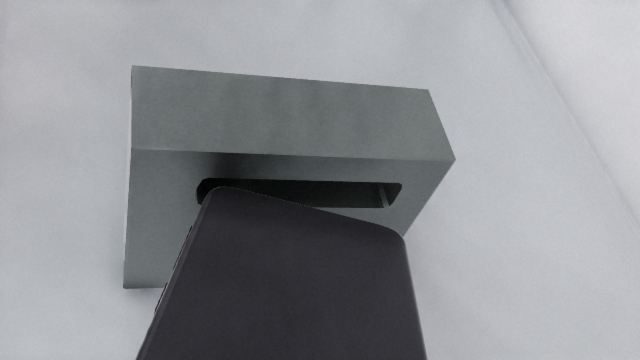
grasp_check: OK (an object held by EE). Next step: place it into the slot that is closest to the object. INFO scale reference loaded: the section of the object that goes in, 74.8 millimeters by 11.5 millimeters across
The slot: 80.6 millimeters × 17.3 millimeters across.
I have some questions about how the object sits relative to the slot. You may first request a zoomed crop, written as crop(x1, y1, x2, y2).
crop(90, 20, 430, 360)
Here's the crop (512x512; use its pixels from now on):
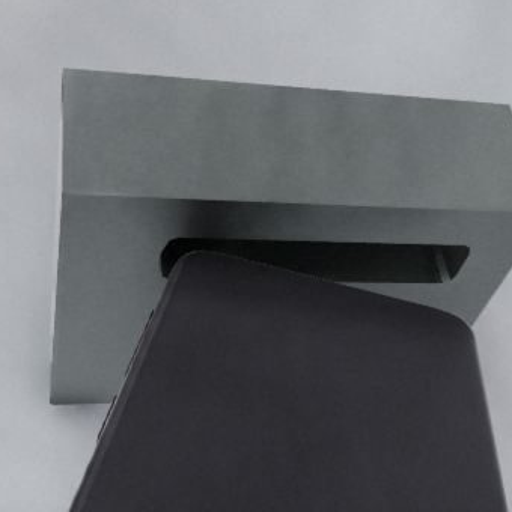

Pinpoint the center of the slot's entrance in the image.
(319, 262)

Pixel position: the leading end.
(324, 296)

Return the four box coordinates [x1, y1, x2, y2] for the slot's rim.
[155, 237, 474, 283]

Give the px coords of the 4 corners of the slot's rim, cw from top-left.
(163, 237), (474, 245), (451, 283), (155, 280)

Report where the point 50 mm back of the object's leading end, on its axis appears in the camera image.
(313, 418)

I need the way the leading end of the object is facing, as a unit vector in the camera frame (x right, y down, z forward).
[0.02, -0.43, 0.90]

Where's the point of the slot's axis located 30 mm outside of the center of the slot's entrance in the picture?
(339, 364)

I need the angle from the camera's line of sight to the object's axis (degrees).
29 degrees

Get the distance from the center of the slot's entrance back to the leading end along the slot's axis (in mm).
10.8 mm

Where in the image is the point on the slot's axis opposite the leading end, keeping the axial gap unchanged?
(326, 297)

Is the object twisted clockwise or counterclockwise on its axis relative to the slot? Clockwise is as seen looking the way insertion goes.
clockwise

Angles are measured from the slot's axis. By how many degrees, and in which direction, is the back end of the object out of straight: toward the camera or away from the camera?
29°, toward the camera

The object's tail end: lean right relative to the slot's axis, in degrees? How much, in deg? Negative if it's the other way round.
-8

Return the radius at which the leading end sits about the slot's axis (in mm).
0.8 mm
